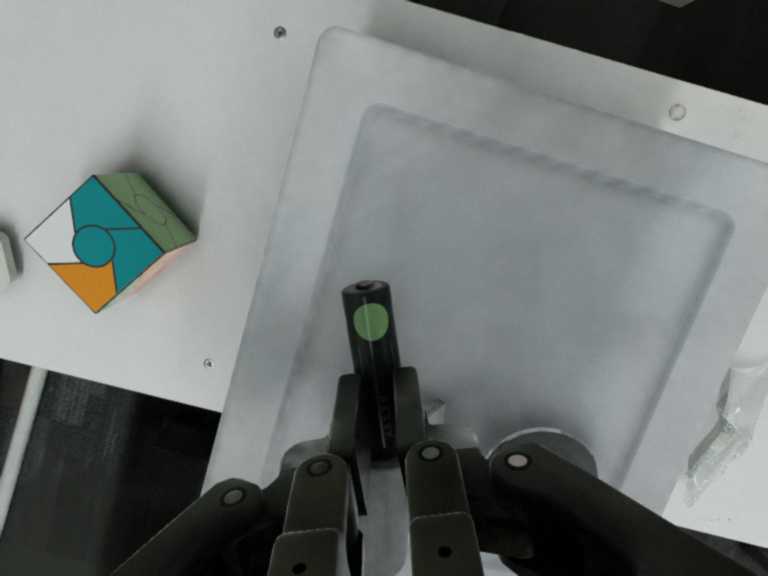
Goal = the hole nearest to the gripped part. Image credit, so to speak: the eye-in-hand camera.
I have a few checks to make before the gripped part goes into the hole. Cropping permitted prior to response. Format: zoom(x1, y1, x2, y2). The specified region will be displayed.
zoom(250, 290, 470, 510)
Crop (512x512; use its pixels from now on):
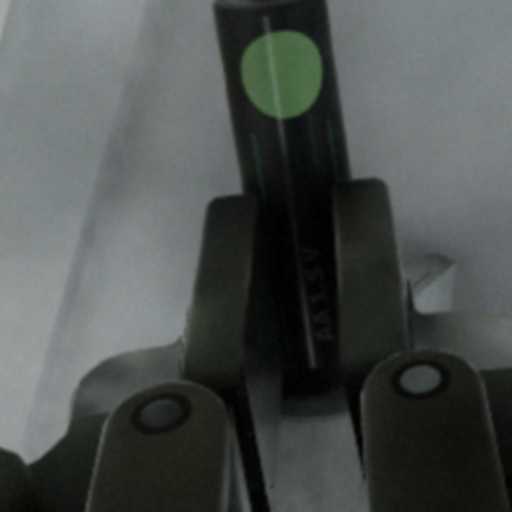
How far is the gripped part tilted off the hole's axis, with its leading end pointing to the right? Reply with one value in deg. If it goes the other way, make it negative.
12.6
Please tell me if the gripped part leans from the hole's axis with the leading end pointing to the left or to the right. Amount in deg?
12.6° right
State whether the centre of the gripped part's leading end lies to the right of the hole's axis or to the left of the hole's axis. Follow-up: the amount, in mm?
3.6 mm right
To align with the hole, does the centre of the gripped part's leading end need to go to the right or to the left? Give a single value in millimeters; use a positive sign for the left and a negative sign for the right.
3.6
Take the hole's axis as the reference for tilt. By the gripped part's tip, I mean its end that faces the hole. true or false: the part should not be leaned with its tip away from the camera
true
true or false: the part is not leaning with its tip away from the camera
false
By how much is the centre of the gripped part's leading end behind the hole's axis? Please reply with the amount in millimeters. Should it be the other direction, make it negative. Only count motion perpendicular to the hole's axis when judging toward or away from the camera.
0.4
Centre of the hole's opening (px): (293, 366)
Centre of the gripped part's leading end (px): (322, 345)
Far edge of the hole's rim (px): (296, 340)
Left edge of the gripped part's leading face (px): (269, 350)
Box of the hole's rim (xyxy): [236, 339, 349, 396]
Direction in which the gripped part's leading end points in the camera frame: [0.14, 0.95, 0.27]
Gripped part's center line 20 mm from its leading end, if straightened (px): (335, 204)
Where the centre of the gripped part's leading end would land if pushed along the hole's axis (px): (319, 368)
